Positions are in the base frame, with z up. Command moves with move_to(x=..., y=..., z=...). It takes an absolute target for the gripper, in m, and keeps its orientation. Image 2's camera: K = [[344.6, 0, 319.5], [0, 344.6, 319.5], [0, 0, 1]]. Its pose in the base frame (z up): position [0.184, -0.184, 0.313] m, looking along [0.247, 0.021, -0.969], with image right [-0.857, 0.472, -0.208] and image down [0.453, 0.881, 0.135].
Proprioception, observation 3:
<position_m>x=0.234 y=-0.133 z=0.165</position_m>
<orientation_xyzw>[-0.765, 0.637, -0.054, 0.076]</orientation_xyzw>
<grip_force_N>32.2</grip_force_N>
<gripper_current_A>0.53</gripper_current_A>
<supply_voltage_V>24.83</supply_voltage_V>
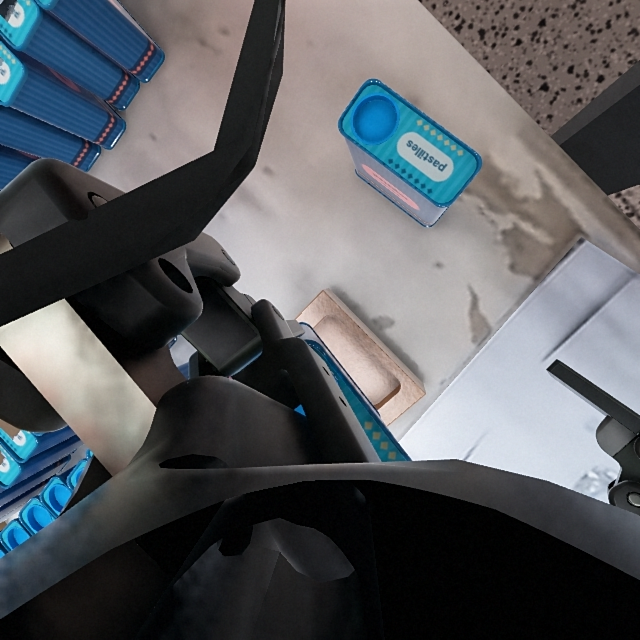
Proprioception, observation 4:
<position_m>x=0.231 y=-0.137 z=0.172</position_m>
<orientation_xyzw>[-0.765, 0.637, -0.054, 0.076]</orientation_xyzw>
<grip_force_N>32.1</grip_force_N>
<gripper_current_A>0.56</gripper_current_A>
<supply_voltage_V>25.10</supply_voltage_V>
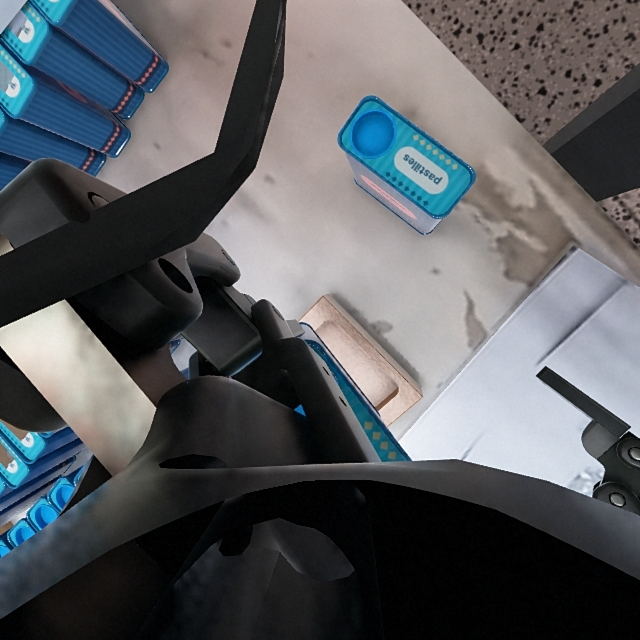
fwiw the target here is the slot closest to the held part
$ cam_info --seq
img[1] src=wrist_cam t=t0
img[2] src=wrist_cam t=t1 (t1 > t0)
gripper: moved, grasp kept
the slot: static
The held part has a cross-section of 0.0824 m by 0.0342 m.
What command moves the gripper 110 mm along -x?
move_to(x=0.121, y=-0.137, z=0.172)
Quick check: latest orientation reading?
[-0.765, 0.637, -0.054, 0.076]
